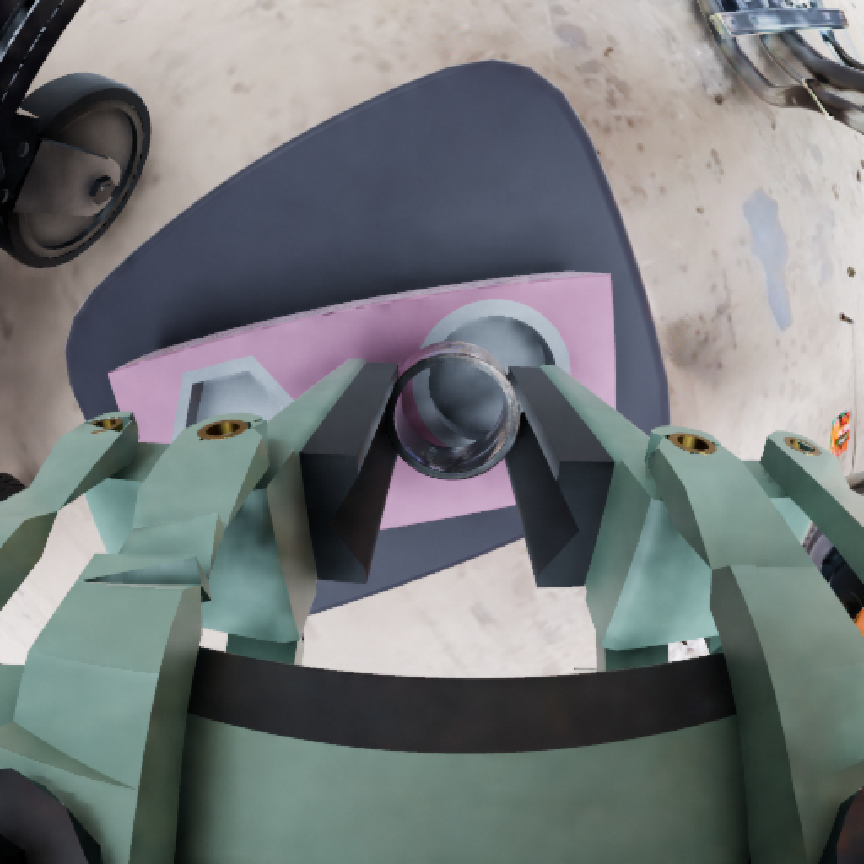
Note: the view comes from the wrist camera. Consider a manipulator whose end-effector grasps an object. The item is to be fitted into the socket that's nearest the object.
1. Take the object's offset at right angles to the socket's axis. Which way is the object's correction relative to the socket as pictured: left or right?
Right

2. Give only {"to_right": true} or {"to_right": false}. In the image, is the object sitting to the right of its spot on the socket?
{"to_right": false}

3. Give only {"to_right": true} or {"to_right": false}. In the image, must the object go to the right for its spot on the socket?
{"to_right": true}

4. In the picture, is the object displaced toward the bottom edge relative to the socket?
Yes

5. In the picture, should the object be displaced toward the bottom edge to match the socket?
No

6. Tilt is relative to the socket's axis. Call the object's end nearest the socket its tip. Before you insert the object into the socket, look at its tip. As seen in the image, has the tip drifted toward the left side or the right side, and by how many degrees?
The right side, 7 degrees

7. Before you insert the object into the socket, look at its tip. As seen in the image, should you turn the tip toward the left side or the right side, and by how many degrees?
The left side, 7 degrees
